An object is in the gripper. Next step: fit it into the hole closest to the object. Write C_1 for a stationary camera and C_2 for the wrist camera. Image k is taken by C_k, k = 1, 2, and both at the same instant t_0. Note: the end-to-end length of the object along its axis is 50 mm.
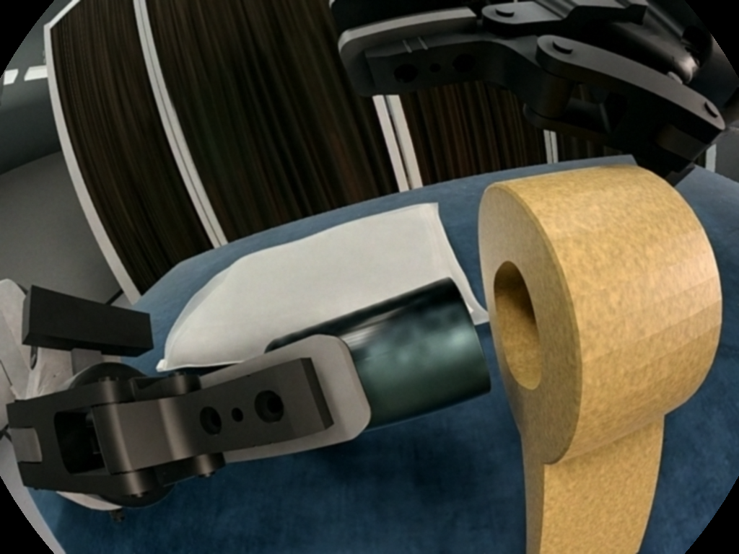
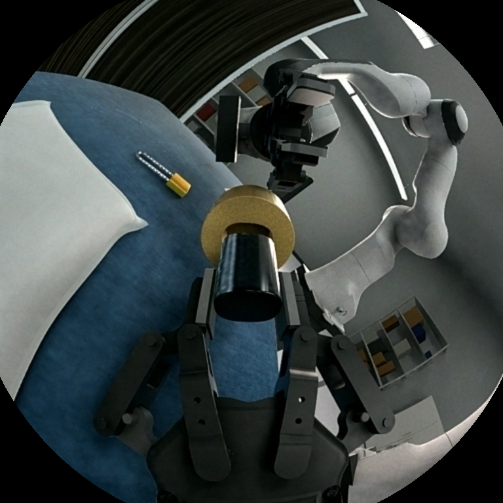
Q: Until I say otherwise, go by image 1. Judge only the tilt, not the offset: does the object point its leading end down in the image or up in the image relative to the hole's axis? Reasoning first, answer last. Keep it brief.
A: Leading end at (466, 335)
30 mm back along its center line: (361, 371)
If it were straight, that would be at (358, 355)
The difference has a component of 16.2 px down in the image
At about 3.57 px/mm, that's 16.2 / 3.57 = 4.5 mm
Its back end leans asin(4.5 / 30) = 9° that way, so its leading end points up in the image
Answer: Up

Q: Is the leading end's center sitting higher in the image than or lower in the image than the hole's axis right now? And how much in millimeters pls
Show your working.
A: Leading end at (466, 335), hole at (513, 326)
Gap along the axis ≈ 13.3 mm
Pushed straight in, it lands at (513, 324)
Its miss has a component of 2.0 px up in the image
Scale that way ≈ 3.7 px/mm
Offset = 2.0 / 3.7 = 0.5 mm
Answer: Higher, 0.5 mm

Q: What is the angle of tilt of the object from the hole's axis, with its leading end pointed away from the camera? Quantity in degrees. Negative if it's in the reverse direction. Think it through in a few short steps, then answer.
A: If it were straight, the object would be seen about 85° from end-on
It's seen about 83° from end-on
Its back end leans 85 - 83 = 2° toward the camera, so its leading end points away from the camera
Answer: 2
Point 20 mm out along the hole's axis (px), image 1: (442, 342)
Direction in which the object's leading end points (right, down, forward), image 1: [0.93, -0.34, -0.13]
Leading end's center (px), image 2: (247, 250)
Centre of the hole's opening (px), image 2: (247, 242)
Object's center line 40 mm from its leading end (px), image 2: (247, 295)
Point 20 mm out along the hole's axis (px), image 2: (246, 256)
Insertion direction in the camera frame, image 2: [0.01, -0.52, 0.85]
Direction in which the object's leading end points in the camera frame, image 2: [-0.02, -0.64, 0.76]
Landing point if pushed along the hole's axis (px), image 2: (247, 242)
